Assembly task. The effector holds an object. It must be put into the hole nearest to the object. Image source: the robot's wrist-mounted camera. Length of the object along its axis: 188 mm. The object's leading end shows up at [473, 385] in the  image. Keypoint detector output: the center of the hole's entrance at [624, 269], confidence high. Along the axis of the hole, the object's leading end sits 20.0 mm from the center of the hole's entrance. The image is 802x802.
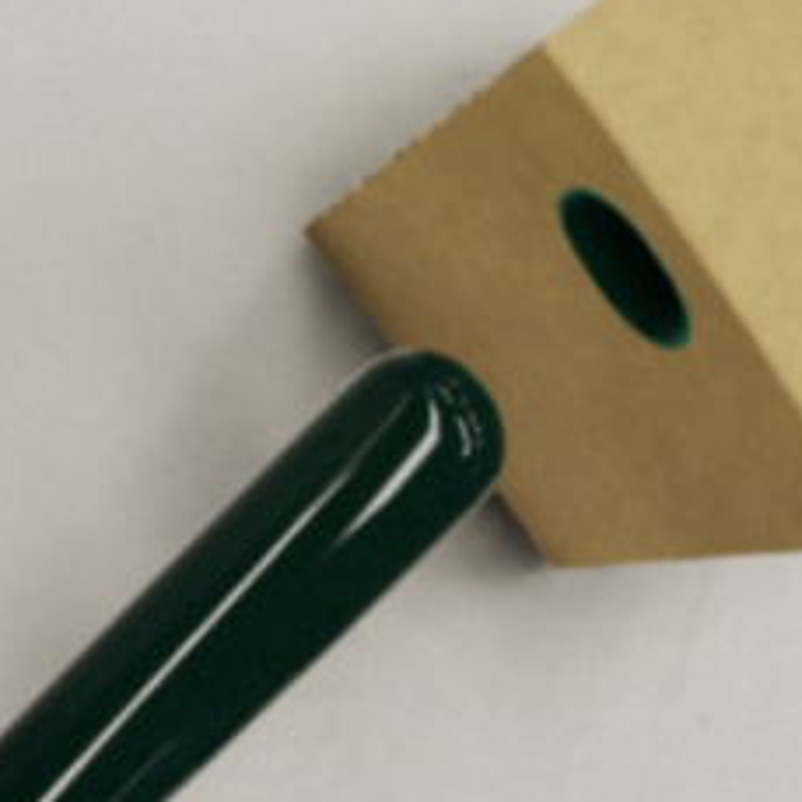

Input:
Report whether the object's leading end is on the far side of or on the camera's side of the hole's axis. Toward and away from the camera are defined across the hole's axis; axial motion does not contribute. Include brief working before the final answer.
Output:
Leading end at [473, 385], hole at [624, 269]
Gap along the axis ≈ 20.0 mm
Pushed straight in, it lands at [634, 255]
Its miss has a component of 16.8 px towards the camera
Scale that way ≈ 5.54 px/mm
Offset = 16.8 / 5.54 = 3.0 mm
Final answer: camera's side
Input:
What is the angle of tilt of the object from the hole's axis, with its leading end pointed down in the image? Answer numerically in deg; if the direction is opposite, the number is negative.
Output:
-5
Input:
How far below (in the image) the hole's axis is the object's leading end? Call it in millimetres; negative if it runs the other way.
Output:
-0.3
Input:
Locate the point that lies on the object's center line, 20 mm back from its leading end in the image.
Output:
[307, 546]
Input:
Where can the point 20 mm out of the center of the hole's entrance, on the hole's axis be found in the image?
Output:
[465, 396]
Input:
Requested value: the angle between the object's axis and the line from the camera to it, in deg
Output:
68
